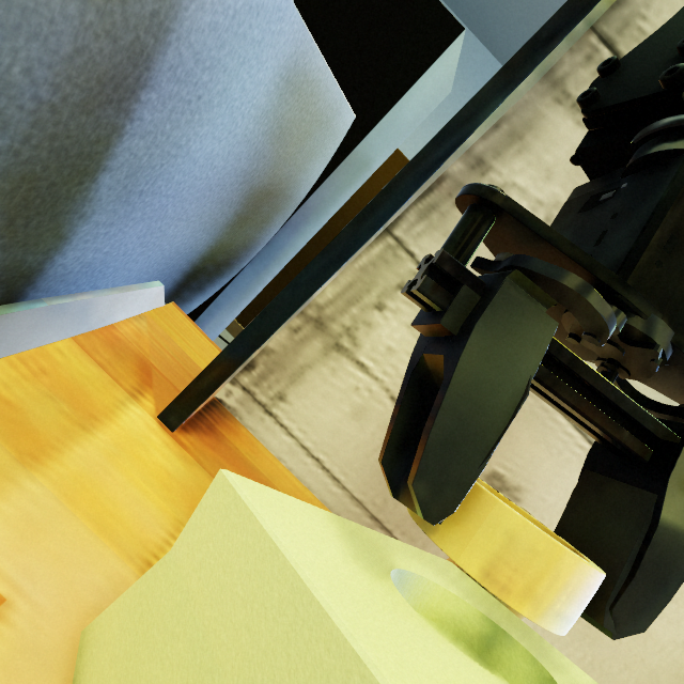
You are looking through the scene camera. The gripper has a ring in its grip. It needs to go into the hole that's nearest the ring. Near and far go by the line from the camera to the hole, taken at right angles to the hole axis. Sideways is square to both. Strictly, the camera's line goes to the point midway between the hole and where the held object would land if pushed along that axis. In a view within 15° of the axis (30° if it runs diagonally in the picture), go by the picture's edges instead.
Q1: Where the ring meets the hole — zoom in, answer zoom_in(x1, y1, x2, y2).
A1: zoom_in(250, 284, 650, 684)
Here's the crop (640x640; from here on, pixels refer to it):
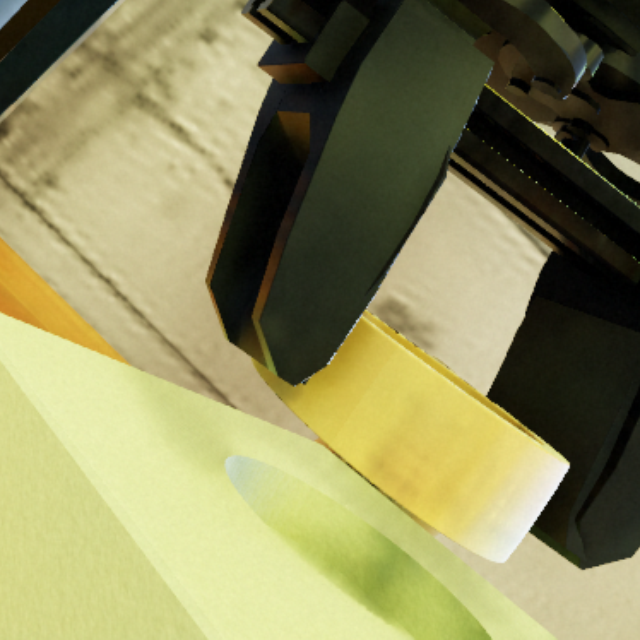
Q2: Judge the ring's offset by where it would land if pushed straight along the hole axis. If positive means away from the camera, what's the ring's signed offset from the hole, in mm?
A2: -3 mm
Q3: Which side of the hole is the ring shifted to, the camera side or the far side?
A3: The camera side, 3 mm.
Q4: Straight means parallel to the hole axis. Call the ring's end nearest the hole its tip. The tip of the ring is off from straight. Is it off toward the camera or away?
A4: away
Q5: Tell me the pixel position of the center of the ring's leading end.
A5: [369, 447]
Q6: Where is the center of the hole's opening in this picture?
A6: [354, 549]
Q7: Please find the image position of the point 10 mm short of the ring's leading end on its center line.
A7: [410, 388]
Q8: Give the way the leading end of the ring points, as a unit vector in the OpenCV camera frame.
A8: [-0.58, 0.82, -0.03]
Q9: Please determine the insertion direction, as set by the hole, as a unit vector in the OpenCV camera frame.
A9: [-0.51, 0.85, -0.10]
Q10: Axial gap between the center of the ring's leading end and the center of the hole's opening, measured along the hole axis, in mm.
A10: 13 mm
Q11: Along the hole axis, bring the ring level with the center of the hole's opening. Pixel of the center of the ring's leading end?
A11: [323, 532]
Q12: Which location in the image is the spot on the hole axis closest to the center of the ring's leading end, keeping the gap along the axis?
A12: [400, 464]
